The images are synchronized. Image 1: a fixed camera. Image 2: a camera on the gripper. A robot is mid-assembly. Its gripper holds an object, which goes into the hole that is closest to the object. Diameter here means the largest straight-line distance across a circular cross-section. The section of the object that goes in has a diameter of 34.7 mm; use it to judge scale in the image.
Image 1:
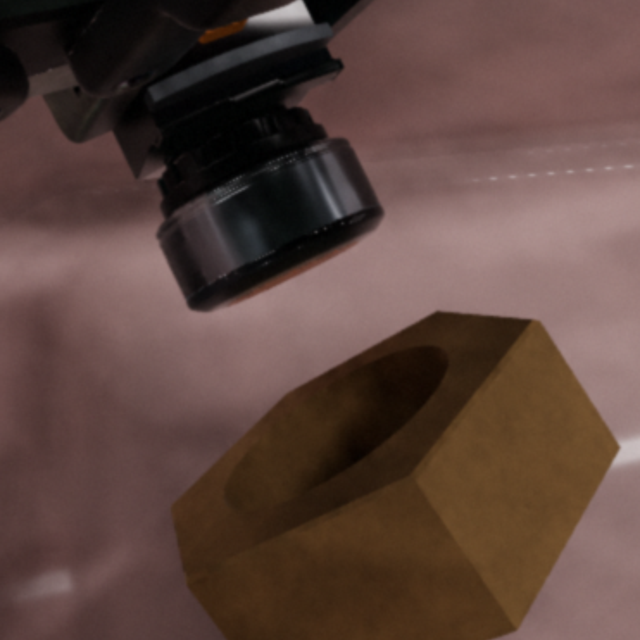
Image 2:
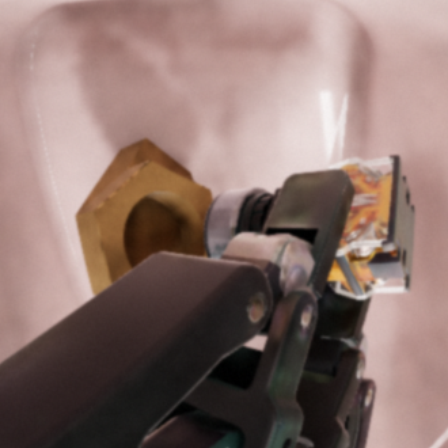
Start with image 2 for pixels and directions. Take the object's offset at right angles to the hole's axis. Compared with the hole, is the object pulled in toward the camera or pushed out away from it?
Pushed out

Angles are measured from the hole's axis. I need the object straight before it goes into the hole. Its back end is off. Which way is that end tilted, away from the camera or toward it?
Away from the camera.

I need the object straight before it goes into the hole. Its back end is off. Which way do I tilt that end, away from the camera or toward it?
Toward the camera.

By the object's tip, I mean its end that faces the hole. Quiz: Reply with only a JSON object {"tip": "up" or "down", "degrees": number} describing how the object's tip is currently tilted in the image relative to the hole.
{"tip": "up", "degrees": 3}

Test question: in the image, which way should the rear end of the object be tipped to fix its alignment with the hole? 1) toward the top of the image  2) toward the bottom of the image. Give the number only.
1
